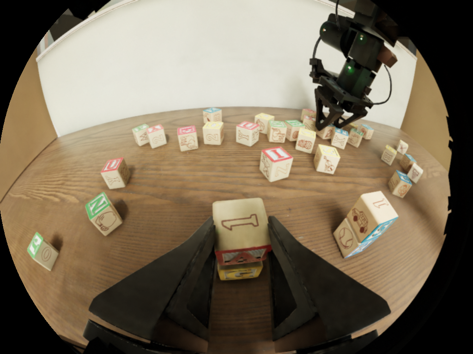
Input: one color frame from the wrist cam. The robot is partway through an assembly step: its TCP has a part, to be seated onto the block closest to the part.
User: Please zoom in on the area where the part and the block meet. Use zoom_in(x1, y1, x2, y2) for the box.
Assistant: zoom_in(190, 210, 290, 310)
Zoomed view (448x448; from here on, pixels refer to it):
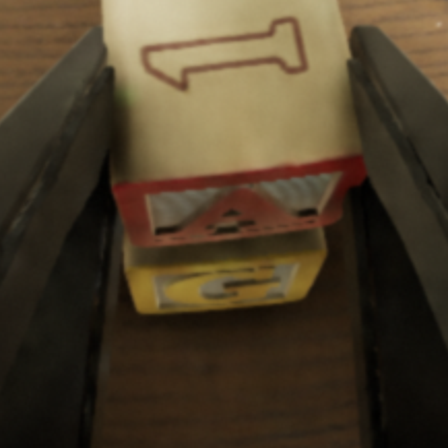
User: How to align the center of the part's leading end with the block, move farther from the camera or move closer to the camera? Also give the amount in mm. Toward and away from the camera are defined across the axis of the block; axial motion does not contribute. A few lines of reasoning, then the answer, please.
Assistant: Bottom at (222, 145), block at (217, 171)
Gap along the axis ≈ 4.0 mm
Pushed straight on, it lands at (221, 156)
Its miss has a component of 15.1 px farther from the camera
Scale that way ≈ 5.69 px/mm
Offset = 15.1 / 5.69 = 2.7 mm
Answer: closer, 2.7 mm
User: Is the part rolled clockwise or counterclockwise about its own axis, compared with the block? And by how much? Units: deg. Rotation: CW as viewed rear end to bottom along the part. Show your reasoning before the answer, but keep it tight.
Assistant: Across its bottom, its midline runs from (126, 154) to (315, 134)
Matched to the block, that would run from (126, 151) to (315, 136)
So it's rolled about 1° counterclockwise
Answer: counterclockwise, 1°
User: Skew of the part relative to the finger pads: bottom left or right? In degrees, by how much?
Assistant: left, 3°
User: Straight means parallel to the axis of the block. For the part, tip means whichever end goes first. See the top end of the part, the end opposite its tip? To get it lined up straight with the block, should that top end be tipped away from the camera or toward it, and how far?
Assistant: Away from the camera, 5 degrees.
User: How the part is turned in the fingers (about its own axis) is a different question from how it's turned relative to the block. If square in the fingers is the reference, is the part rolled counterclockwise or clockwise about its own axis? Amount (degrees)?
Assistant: counterclockwise, 8°
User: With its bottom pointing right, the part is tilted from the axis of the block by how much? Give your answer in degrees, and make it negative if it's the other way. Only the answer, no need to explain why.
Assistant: 0
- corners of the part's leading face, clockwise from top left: (121, 67), (297, 50), (334, 225), (134, 249)
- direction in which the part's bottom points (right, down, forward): [-0.02, 0.70, 0.71]
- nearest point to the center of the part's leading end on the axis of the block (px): (218, 160)
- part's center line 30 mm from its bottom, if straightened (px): (229, 34)
